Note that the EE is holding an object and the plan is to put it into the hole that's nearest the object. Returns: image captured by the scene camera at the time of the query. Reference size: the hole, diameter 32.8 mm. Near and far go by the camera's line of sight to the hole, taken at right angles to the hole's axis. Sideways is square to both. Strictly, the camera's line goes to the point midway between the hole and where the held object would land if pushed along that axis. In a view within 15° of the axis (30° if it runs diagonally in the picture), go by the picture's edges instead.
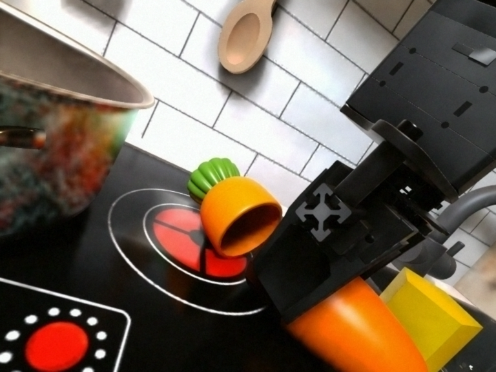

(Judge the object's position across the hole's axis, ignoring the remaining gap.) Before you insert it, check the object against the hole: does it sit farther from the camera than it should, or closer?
Farther
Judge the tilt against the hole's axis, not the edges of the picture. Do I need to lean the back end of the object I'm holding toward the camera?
No.
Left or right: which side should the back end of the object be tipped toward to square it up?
Left
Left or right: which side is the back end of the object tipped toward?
Right
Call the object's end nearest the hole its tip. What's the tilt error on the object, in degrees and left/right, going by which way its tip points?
11° left
